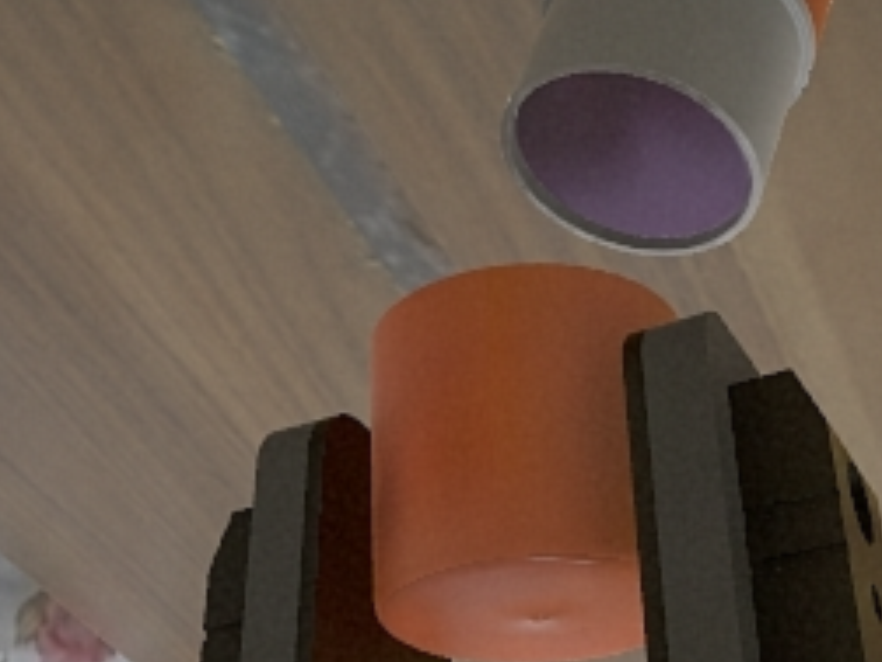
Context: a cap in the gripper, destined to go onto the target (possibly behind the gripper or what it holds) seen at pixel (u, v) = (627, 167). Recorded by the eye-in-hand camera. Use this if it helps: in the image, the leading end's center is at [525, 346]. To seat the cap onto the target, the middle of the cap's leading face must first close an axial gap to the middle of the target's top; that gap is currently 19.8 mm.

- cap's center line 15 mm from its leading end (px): [533, 504]
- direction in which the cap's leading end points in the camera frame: [-0.03, -0.89, 0.46]
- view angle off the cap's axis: 61°
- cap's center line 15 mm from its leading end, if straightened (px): [470, 489]
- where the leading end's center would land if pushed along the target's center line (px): [589, 180]

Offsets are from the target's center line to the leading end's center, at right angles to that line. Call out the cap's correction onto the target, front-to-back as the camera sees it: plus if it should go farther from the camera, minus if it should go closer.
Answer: -3.7 mm

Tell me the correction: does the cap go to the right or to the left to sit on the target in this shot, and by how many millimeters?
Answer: To the right, 2.9 millimeters

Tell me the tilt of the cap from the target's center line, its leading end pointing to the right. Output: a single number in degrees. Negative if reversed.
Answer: -21

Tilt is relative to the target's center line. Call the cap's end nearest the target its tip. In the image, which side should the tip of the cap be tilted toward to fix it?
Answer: Right
